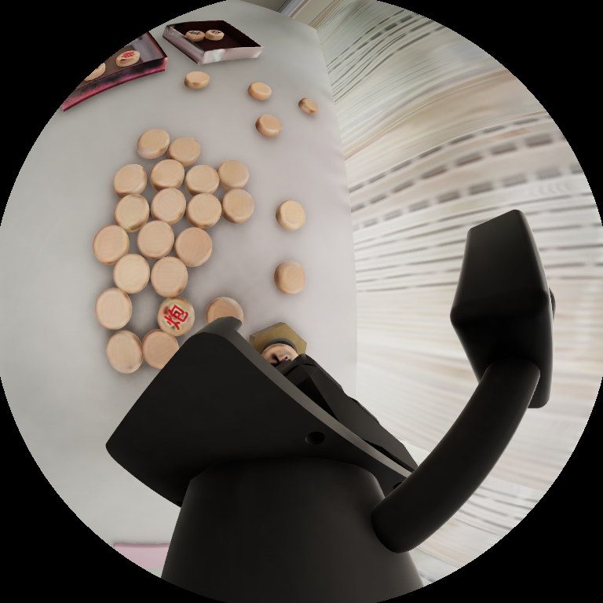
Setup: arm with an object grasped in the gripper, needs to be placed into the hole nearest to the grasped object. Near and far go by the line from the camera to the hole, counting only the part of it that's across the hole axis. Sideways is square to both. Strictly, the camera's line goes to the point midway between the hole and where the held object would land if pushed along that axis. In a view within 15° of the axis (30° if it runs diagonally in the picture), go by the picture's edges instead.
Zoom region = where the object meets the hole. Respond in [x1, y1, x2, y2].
[220, 310, 320, 410]
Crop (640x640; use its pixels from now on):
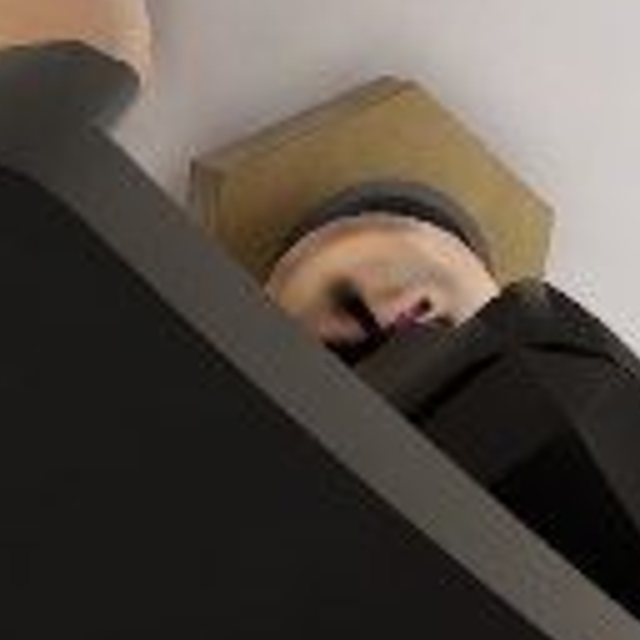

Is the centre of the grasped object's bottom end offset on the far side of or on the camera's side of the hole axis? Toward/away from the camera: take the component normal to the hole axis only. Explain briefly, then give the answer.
Leading end at (372, 323), hole at (383, 305)
Gap along the axis ≈ 10.5 mm
Pushed straight in, it lands at (331, 304)
Its miss has a component of 47.4 px towards the camera
Scale that way ≈ 7.01 px/mm
Offset = 47.4 / 7.01 = 6.8 mm
Answer: Camera's side

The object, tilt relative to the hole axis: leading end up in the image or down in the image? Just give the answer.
Up

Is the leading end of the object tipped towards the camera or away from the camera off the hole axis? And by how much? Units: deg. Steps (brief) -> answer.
Leading end at (372, 323)
10 mm back along its center line: (389, 345)
If it were straight, that would be at (415, 344)
The difference has a component of 20.8 px towards the camera
At about 7.74 px/mm, that's 20.8 / 7.74 = 2.7 mm
Its back end leans asin(2.7 / 10) = 16° that way, so its leading end points away from the camera
Answer: 16° away

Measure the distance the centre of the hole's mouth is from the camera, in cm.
17.2 cm

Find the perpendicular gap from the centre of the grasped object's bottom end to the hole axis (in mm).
7.2
